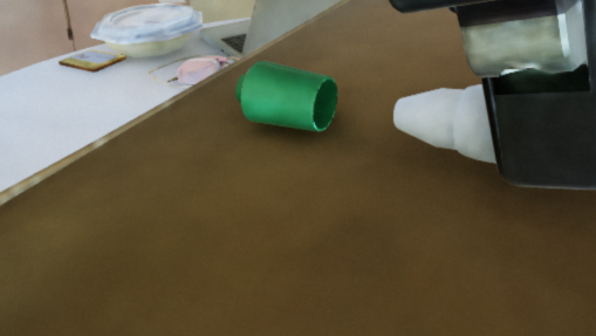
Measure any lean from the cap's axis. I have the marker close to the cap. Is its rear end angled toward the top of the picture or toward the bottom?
Top
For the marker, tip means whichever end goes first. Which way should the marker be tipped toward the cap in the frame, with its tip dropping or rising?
rising
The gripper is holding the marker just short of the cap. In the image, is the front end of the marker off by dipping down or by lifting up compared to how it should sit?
down
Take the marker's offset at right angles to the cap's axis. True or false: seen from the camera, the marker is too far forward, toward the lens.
True
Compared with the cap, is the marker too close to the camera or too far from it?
Too close
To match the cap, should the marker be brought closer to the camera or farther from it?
Farther
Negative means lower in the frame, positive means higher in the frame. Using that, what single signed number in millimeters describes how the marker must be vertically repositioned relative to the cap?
-1 mm
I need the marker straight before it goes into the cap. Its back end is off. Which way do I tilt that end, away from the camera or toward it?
Away from the camera.
